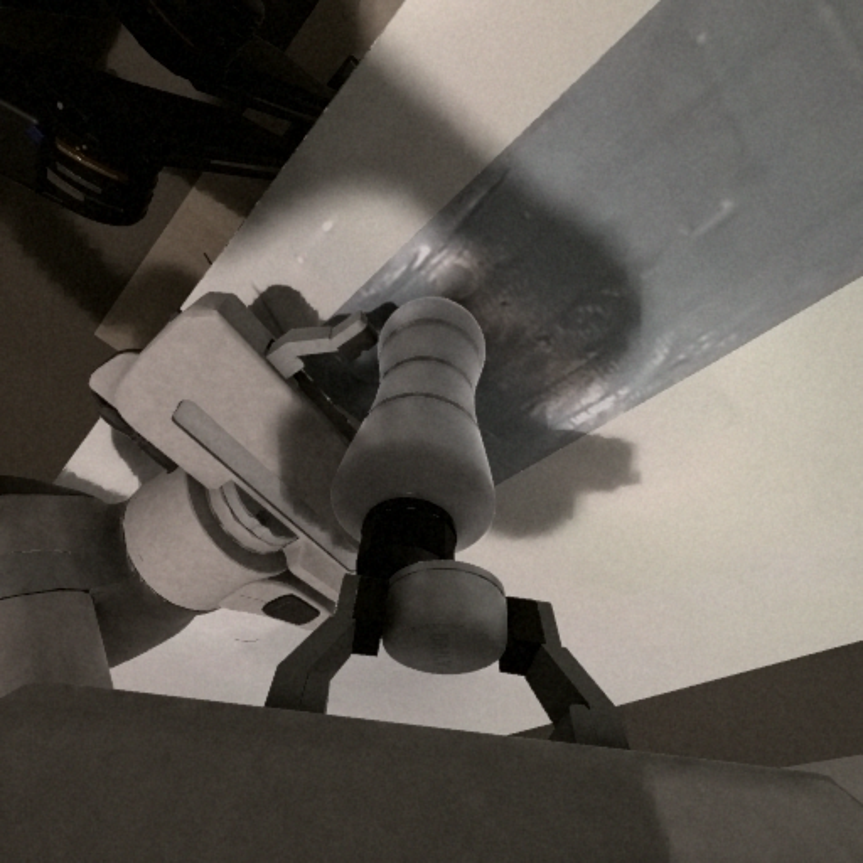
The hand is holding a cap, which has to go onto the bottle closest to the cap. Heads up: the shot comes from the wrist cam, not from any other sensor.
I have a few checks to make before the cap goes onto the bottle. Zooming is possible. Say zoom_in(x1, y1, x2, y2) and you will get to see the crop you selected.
zoom_in(320, 410, 620, 710)
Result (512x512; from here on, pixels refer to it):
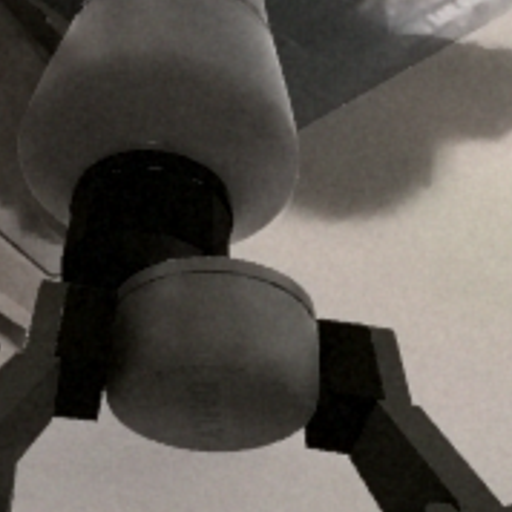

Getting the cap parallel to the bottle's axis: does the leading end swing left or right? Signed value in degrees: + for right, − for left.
1

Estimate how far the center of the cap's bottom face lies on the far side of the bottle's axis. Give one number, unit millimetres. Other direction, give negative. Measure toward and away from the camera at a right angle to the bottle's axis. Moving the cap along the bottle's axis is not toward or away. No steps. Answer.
0.7

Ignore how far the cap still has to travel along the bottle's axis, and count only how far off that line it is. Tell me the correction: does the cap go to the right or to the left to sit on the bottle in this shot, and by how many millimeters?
To the left, 14.2 millimeters

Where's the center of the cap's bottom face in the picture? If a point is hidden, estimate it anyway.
x=212, y=314

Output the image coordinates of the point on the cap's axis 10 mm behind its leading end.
x=211, y=363

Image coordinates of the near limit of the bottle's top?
x=145, y=226

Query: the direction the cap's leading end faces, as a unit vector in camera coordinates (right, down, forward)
[0.04, -0.64, 0.77]

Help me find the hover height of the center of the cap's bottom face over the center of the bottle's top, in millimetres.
6.0 mm

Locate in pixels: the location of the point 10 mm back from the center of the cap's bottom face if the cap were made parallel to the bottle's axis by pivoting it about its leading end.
x=210, y=362

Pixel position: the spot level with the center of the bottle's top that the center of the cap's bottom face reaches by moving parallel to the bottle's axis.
x=213, y=288
